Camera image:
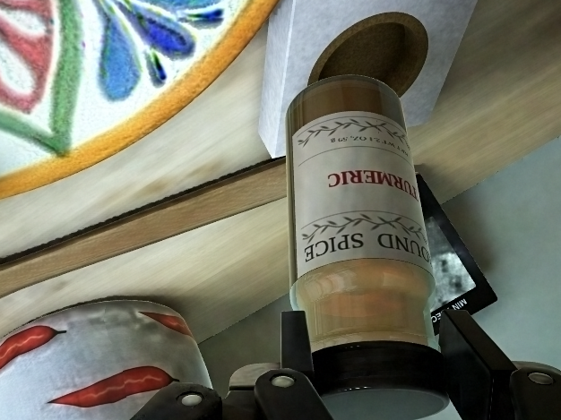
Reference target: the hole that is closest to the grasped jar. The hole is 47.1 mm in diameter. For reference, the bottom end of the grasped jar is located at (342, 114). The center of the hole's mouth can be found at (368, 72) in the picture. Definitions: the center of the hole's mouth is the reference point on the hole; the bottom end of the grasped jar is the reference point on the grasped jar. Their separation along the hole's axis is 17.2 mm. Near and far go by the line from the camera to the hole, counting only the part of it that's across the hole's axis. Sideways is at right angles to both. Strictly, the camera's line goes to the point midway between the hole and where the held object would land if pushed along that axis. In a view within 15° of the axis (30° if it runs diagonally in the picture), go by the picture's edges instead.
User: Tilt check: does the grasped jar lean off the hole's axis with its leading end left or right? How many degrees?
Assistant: Right, 20°
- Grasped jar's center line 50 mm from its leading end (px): (354, 222)
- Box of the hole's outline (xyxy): [316, 22, 418, 116]
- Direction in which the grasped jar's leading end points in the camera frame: [-0.01, -0.83, 0.55]
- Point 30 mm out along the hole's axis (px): (404, 119)
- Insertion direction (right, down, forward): [-0.38, -0.74, 0.56]
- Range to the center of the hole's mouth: 24.5 cm
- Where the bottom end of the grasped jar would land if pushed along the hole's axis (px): (324, 87)
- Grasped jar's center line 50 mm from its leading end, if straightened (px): (407, 209)
